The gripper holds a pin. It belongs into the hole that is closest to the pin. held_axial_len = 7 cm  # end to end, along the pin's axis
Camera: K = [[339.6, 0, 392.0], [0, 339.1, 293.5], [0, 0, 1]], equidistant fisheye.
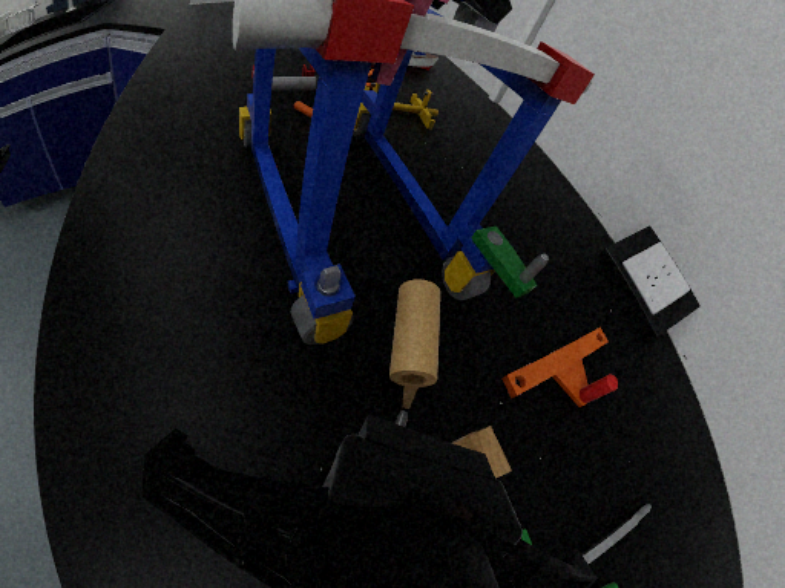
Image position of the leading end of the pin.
(404, 411)

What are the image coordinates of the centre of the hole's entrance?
(413, 379)

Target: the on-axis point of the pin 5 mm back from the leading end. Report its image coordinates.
(401, 419)

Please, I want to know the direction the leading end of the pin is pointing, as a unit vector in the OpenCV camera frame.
[0.30, -0.76, 0.57]

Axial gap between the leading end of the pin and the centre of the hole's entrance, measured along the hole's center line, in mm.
18.0 mm

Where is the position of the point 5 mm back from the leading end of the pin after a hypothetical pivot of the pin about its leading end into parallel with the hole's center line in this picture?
(403, 420)

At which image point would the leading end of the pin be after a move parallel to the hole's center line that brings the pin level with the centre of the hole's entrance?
(407, 382)

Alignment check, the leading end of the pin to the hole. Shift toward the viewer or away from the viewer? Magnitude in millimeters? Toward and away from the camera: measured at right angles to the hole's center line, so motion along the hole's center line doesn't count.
Hard to tell from this view: somewhere between 13.0 mm toward and 2.0 mm toward. I'd look again from closer, or from another side.
